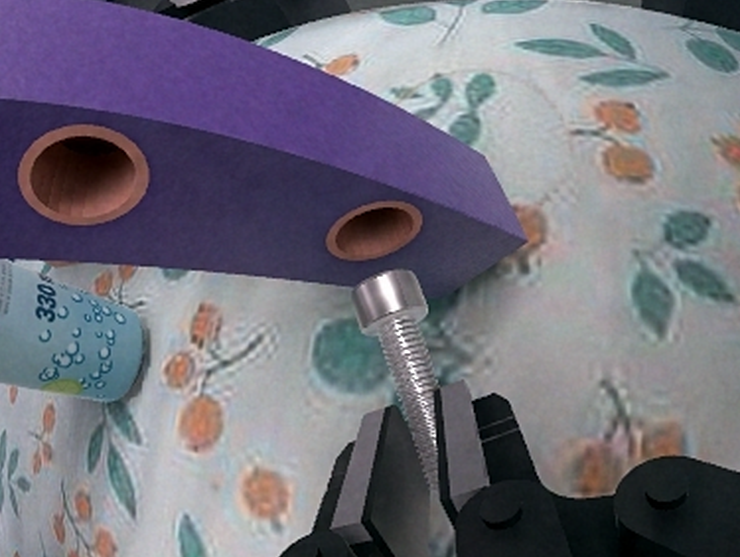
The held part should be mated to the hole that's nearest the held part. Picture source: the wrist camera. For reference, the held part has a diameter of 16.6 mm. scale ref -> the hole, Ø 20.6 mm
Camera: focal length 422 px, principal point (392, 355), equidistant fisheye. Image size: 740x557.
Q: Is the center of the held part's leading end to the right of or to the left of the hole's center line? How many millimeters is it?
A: 2 mm left
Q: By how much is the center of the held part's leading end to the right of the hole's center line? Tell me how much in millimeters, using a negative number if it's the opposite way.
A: -2
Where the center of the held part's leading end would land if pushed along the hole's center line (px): (367, 237)
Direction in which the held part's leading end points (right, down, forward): [-0.31, -0.93, 0.21]
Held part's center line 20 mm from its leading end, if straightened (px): (406, 361)
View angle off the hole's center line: 57°
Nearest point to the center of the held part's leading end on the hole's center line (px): (390, 280)
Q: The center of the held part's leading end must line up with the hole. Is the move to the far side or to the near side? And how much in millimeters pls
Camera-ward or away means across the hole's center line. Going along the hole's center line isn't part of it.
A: 1 mm to the near side
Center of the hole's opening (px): (374, 233)
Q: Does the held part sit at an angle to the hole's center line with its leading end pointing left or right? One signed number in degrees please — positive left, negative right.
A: +1
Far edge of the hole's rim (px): (380, 252)
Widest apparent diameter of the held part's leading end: 69 px
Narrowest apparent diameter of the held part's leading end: 25 px
